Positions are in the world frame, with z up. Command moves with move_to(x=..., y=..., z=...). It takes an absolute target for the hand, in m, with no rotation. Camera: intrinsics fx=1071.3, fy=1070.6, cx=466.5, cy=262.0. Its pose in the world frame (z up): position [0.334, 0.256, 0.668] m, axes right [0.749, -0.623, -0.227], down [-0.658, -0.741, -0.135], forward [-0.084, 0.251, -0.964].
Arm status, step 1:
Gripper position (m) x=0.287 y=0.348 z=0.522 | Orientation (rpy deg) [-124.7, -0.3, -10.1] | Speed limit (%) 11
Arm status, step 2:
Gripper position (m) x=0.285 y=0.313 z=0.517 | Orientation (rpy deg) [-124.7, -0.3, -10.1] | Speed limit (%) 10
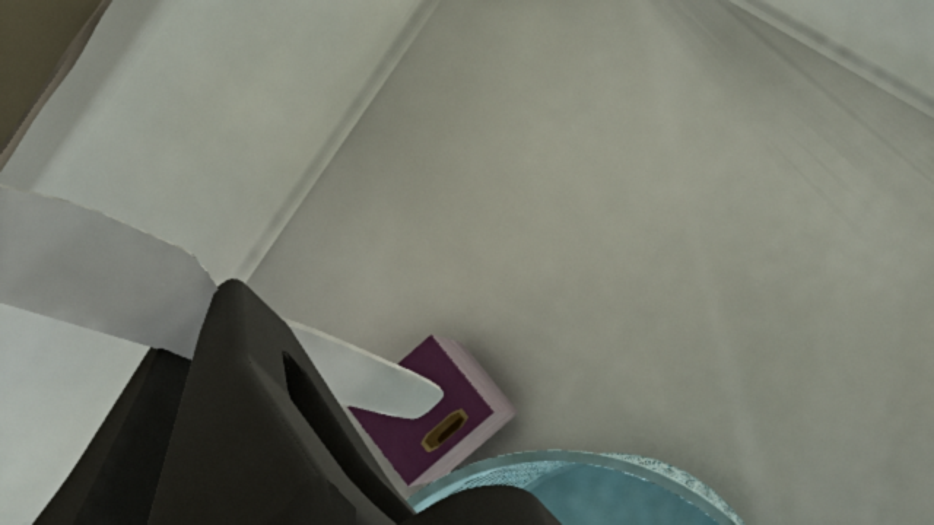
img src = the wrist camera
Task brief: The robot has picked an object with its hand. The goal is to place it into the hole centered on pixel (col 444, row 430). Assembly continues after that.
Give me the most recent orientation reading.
[-124.7, -0.3, -10.1]

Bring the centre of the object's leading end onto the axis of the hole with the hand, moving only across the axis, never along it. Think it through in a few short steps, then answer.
Now at x=0.285 y=0.313 z=0.517
Move by x=-0.008 y=-0.002 z=0.000
x: 0.285 - 0.008 = 0.277
y: 0.313 - 0.002 = 0.311
z: 0.517 + 0.000 = 0.517
Answer: move_to(x=0.277, y=0.311, z=0.517)

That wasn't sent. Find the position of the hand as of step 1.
x=0.287 y=0.348 z=0.522
